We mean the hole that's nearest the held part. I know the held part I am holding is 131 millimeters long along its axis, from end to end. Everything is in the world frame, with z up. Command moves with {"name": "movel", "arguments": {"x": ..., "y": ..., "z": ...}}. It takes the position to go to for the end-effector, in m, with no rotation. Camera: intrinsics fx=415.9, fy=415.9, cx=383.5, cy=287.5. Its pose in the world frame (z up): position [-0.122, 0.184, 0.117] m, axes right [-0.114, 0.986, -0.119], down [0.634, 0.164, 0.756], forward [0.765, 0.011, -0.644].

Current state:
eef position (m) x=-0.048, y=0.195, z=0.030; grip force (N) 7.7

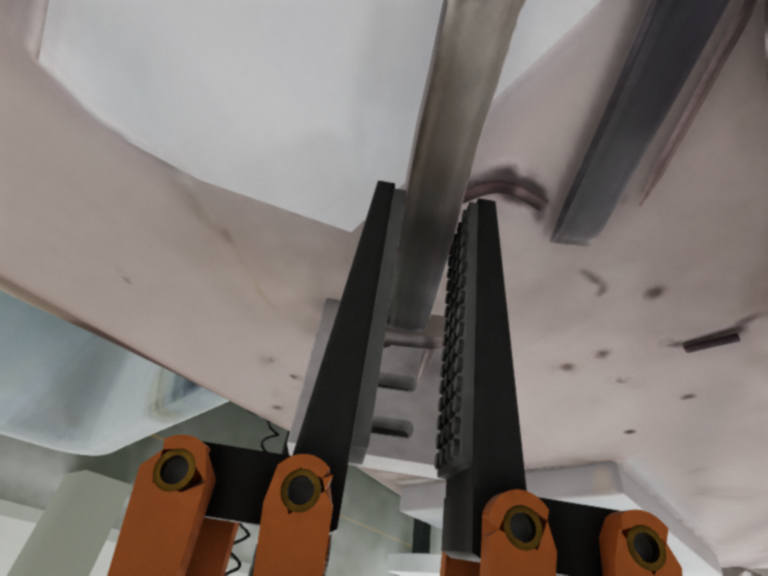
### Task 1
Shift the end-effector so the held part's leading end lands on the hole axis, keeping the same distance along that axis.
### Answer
{"name": "movel", "arguments": {"x": -0.048, "y": 0.192, "z": 0.030}}
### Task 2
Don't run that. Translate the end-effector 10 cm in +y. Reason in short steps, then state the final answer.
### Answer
Now at x=-0.048, y=0.195, z=0.030
Move by x=0.000, y=0.100, z=0.000
x: -0.048 + 0.000 = -0.048
y: 0.195 + 0.100 = 0.295
z: 0.030 + 0.000 = 0.030
So: {"name": "movel", "arguments": {"x": -0.048, "y": 0.295, "z": 0.030}}
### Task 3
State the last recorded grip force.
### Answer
7.7 N
